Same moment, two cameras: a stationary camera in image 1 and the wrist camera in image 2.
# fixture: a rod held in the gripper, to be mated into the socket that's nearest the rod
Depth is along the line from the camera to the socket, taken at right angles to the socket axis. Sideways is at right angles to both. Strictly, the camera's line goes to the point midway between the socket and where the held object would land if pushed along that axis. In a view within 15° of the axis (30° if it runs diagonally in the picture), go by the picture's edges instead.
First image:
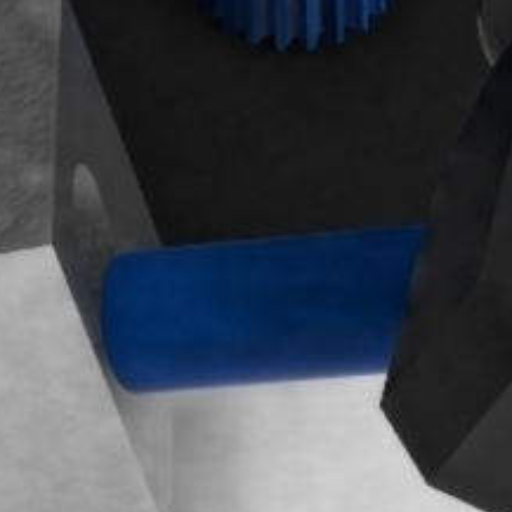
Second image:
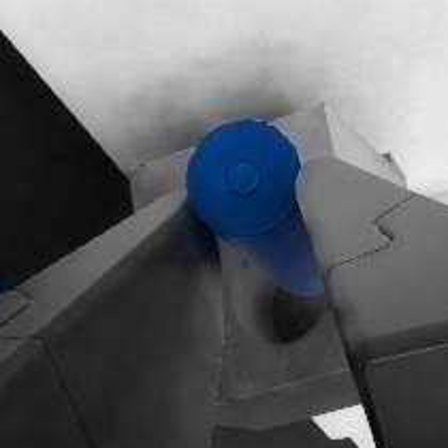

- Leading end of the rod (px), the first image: (122, 323)
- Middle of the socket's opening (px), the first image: (97, 249)
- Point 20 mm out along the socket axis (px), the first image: (291, 214)
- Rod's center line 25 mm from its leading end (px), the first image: (358, 303)
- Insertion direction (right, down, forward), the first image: [-0.96, 0.18, 0.20]
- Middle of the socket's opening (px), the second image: (278, 291)
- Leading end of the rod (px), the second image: (307, 252)
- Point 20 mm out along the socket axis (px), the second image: (227, 268)
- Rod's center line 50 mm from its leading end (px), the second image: (243, 176)
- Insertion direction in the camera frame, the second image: [0.34, 0.24, 0.91]
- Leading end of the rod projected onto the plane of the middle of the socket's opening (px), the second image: (310, 254)
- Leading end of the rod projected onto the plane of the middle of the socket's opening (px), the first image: (107, 326)
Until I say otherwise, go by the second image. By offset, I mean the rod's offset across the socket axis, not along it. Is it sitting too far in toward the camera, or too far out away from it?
Too far in toward the camera
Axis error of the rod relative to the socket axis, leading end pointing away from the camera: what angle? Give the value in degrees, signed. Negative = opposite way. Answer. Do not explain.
11.2
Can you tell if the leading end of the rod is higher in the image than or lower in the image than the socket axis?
Higher
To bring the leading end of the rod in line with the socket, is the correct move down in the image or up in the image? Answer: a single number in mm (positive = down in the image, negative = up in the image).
7.6
